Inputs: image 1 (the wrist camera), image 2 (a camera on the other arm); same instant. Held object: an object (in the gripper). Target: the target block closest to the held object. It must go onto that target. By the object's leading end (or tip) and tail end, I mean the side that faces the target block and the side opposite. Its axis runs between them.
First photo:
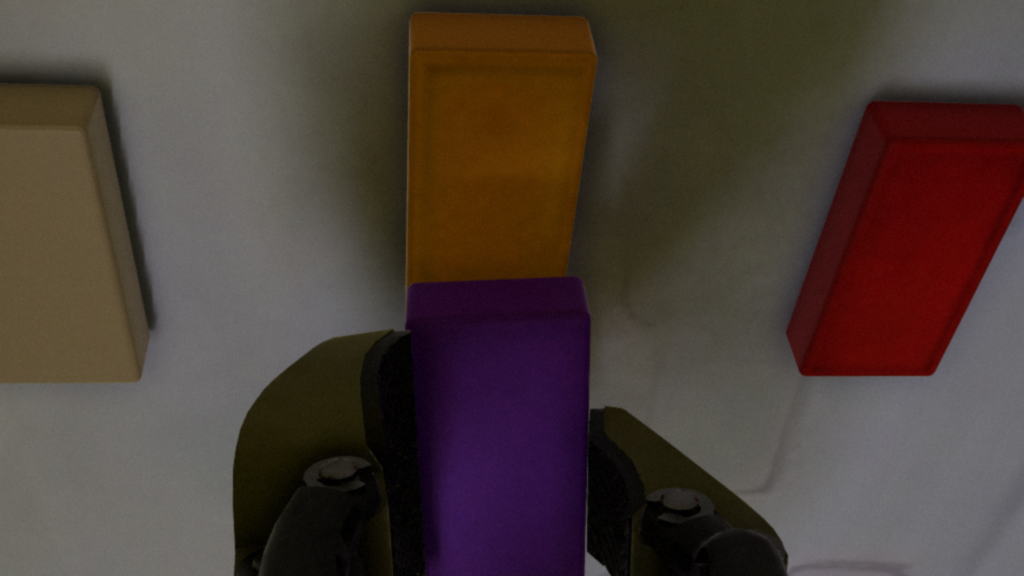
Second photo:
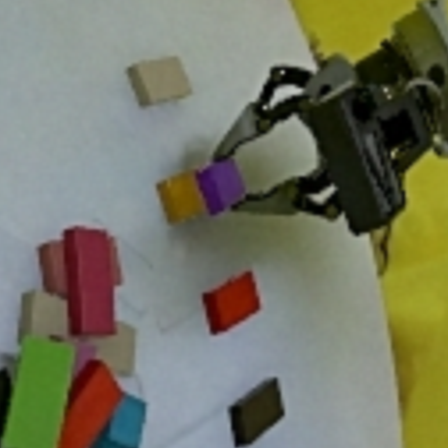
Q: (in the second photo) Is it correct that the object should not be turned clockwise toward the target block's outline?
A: No
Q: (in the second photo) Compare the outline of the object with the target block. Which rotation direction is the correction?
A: Clockwise
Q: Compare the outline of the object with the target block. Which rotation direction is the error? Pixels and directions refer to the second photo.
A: Counterclockwise
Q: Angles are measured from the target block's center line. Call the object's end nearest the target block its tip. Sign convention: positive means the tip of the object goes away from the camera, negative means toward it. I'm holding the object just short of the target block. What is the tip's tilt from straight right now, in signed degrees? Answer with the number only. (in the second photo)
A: -12
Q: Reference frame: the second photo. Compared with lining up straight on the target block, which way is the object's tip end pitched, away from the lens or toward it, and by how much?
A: Toward the lens, 12°
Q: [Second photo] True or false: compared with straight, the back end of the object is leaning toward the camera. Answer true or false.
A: false
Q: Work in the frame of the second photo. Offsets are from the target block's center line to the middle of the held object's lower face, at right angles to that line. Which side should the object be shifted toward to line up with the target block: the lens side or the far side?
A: the far side
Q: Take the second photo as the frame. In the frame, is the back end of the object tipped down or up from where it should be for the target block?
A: up
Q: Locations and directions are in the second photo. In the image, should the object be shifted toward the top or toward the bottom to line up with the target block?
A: Toward the top
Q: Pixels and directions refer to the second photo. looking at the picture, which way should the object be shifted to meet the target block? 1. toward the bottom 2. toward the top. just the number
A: 2
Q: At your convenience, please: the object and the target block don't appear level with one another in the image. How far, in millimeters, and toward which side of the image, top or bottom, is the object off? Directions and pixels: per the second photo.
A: Toward the bottom, 1.9 mm
